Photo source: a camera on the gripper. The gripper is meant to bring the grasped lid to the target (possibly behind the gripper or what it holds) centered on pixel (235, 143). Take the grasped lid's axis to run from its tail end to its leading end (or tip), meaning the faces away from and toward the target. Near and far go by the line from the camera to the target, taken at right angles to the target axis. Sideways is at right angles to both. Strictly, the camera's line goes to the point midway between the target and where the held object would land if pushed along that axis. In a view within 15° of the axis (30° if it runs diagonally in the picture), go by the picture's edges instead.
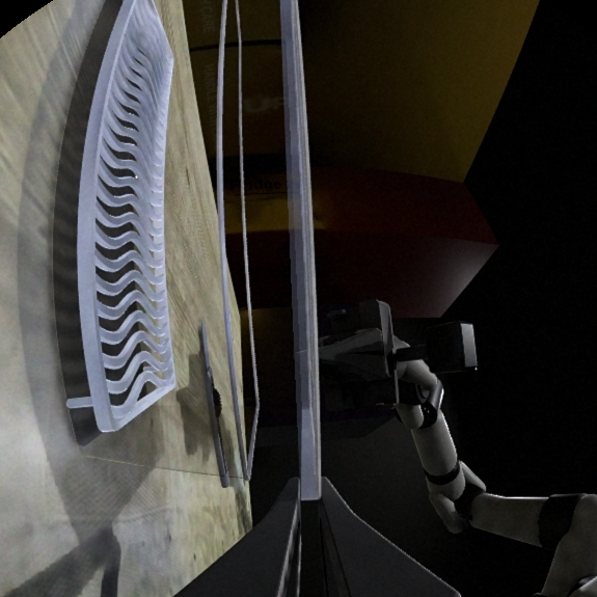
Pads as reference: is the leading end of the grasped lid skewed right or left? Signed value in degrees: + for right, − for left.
-90
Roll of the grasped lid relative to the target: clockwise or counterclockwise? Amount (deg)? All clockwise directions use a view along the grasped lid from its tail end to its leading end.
Counterclockwise, 1°
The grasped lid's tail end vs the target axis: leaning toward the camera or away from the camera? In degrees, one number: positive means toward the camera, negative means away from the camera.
5
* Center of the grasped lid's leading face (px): (288, 137)
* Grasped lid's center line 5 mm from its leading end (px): (299, 136)
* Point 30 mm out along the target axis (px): (299, 139)
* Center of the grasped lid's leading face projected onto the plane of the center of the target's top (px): (234, 140)
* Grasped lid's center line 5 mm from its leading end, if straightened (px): (299, 136)
